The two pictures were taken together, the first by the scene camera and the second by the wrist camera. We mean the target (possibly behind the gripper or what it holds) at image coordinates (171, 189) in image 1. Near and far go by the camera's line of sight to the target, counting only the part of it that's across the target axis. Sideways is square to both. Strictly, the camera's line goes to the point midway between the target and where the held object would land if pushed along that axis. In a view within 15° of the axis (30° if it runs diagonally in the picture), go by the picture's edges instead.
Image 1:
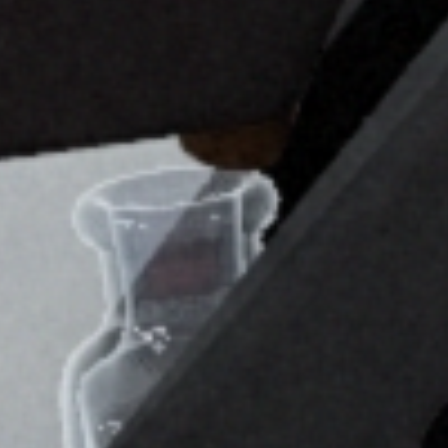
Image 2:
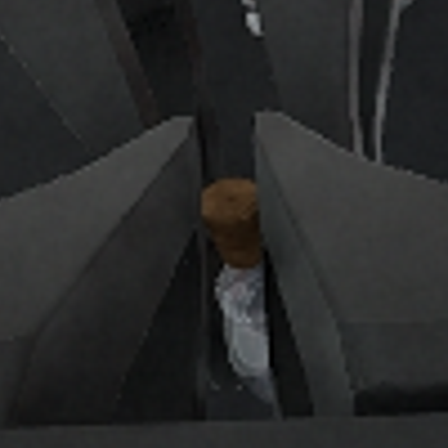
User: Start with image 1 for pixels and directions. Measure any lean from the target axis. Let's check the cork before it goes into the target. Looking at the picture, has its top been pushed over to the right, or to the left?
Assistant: Right
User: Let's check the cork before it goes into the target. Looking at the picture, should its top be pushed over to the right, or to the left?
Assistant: Left
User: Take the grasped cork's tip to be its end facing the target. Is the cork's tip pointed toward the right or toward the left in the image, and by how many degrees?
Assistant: Toward the left, 13.4°
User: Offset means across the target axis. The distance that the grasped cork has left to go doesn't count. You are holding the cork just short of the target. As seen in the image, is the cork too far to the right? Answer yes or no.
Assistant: Yes
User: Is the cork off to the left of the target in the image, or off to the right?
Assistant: It's off to the right.
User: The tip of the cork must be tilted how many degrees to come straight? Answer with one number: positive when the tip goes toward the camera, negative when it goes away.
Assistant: +5.1°
